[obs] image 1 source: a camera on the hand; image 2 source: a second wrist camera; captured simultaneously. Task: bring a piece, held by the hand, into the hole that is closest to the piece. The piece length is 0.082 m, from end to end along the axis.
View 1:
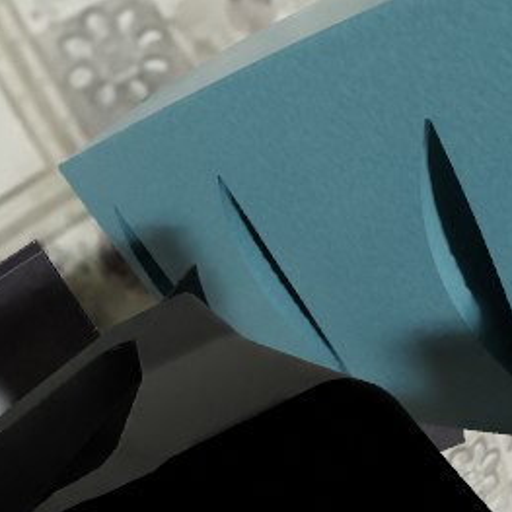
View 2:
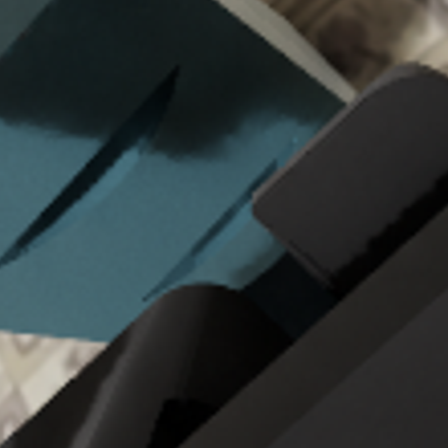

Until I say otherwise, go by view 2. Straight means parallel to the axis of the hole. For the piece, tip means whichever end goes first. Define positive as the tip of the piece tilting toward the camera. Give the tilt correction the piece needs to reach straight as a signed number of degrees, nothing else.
8

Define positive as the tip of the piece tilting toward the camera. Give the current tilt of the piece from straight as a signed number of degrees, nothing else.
-8

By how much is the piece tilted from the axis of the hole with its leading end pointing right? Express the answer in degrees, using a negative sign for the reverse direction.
3

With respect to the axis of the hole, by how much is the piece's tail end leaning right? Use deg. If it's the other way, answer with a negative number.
-3

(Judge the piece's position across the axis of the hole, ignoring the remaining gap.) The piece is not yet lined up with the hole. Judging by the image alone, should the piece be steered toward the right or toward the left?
Toward the left

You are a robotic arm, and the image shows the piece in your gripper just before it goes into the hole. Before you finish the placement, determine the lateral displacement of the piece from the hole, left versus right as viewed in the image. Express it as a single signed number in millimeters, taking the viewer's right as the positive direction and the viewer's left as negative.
+8.0 mm

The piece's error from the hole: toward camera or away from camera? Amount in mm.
Toward camera, 1.3 mm.

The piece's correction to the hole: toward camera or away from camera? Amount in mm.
Away from camera, 1.3 mm.
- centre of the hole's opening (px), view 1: (277, 289)
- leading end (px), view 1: (255, 365)
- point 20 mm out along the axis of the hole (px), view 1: (215, 363)
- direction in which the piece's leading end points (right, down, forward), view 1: [0.48, -0.58, 0.66]
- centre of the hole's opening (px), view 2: (230, 224)
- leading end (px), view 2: (284, 241)
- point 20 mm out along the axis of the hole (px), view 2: (272, 288)
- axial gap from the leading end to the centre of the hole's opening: 13.2 mm
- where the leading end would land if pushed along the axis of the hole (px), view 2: (256, 201)
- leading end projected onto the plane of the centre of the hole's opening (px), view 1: (292, 318)
